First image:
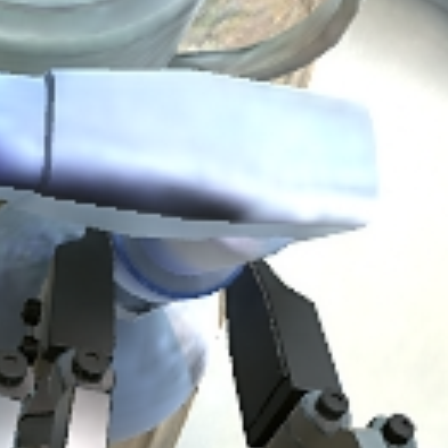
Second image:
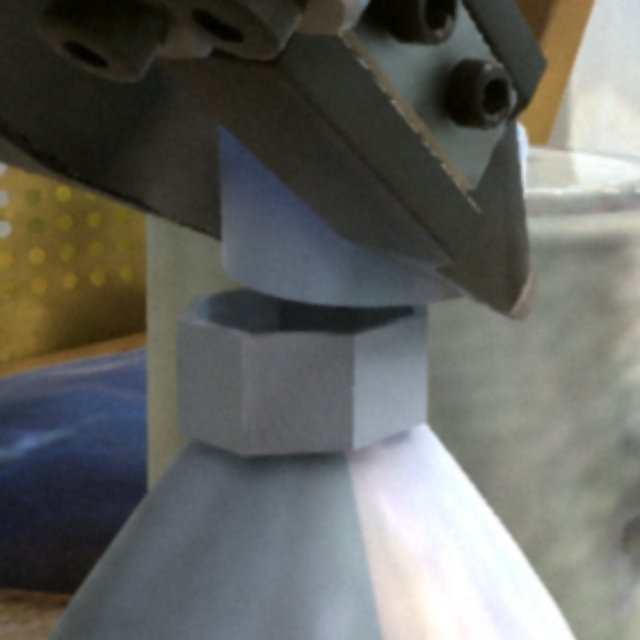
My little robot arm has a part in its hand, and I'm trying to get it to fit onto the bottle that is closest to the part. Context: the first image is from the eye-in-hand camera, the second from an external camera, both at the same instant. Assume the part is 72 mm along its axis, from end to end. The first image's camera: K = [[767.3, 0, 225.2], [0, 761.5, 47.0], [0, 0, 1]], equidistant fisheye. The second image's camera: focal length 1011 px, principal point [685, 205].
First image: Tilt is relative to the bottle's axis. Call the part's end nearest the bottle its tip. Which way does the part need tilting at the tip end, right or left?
Right
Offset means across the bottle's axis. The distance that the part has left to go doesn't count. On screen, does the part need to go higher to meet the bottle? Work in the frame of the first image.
No
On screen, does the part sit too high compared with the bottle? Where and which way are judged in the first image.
Yes
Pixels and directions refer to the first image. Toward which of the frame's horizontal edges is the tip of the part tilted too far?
Toward the top edge
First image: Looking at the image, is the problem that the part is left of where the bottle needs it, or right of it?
It's right of it.
